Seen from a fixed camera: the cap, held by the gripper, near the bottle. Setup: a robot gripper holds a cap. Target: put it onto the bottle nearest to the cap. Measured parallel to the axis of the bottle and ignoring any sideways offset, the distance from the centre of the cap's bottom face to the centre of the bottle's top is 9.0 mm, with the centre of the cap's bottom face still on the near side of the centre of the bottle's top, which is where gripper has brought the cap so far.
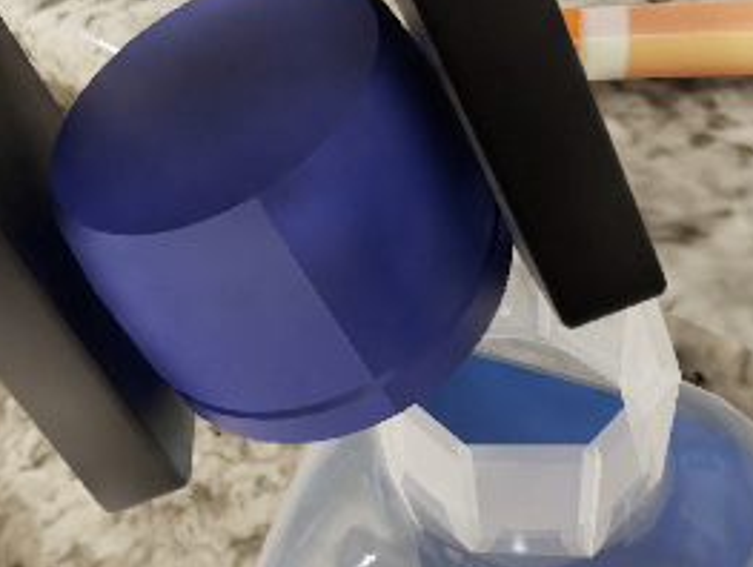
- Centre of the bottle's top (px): (509,327)
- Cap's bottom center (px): (322,269)
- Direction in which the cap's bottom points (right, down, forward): [0.46, 0.66, 0.60]
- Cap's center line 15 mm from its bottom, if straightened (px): (286,137)
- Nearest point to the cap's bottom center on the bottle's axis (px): (506,260)
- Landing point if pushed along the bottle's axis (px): (339,331)

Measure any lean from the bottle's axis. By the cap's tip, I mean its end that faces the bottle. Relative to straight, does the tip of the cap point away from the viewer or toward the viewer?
away

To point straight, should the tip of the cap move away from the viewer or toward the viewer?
toward

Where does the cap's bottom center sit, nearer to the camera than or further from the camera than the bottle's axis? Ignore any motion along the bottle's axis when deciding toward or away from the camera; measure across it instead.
Further

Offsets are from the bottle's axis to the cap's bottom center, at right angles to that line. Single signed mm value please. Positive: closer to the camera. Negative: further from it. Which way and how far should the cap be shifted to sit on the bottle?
2

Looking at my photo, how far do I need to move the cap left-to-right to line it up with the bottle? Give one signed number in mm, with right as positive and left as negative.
+15 mm

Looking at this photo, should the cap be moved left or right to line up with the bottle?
It should be moved right.

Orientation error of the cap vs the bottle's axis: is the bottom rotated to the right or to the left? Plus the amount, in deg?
12.3° right

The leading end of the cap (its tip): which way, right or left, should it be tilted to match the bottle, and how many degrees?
Left, 12.3°
